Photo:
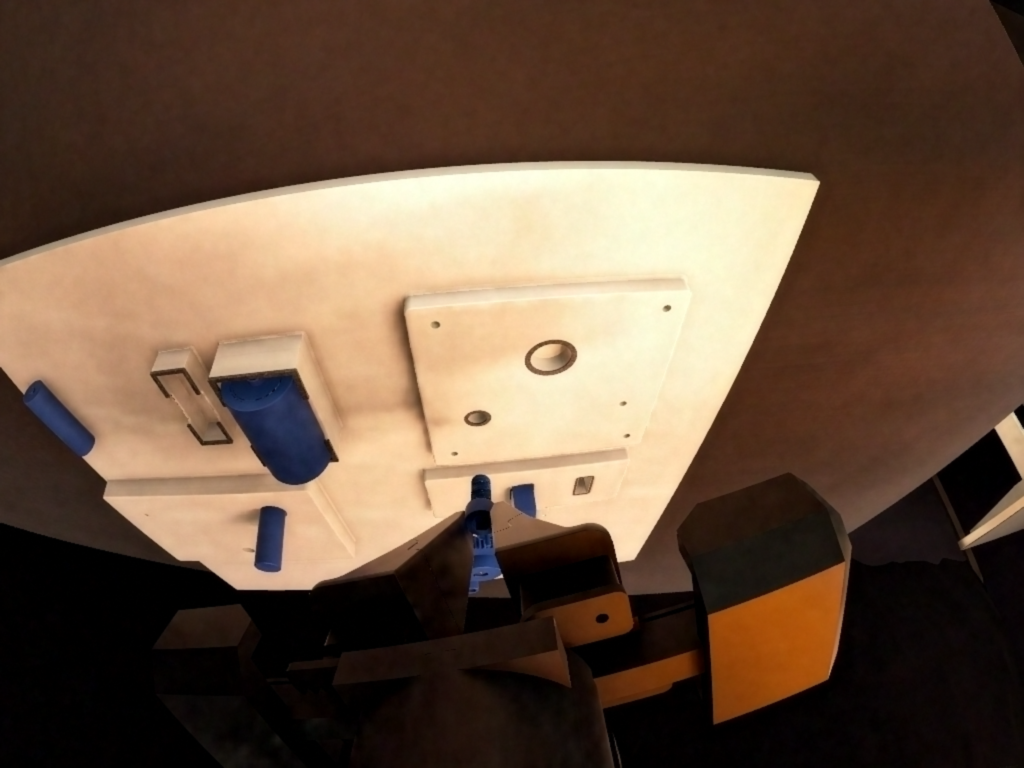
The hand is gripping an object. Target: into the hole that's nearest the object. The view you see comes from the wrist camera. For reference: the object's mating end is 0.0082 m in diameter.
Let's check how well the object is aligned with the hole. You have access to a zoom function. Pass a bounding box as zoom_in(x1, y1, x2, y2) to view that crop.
zoom_in(390, 340, 600, 550)
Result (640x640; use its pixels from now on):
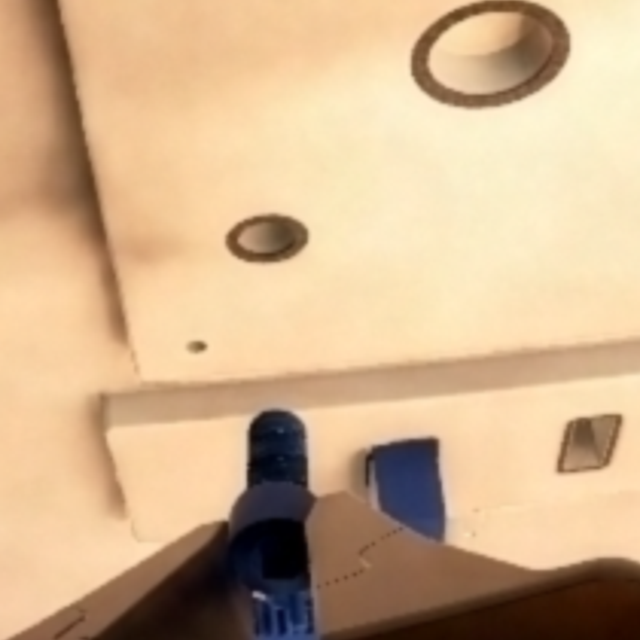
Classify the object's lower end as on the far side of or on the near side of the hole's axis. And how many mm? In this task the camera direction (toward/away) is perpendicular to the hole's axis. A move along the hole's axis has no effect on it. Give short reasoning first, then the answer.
Leading end at (276, 431), hole at (267, 239)
Gap along the axis ≈ 34.4 mm
Pushed straight in, it lands at (256, 231)
Its miss has a component of 9.5 px to the near side
Scale that way ≈ 3.87 px/mm
Offset = 9.5 / 3.87 = 2.5 mm
Final answer: 2.5 mm to the near side
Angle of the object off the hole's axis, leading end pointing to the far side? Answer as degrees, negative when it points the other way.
+27
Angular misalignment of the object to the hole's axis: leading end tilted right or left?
right
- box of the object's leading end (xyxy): [247, 406, 306, 455]
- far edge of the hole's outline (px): (269, 256)
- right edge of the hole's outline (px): (296, 236)
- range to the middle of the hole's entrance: 24.2 cm
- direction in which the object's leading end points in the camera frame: [-0.05, -0.40, 0.91]
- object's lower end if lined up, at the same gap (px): (288, 438)
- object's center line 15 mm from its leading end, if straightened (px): (287, 528)
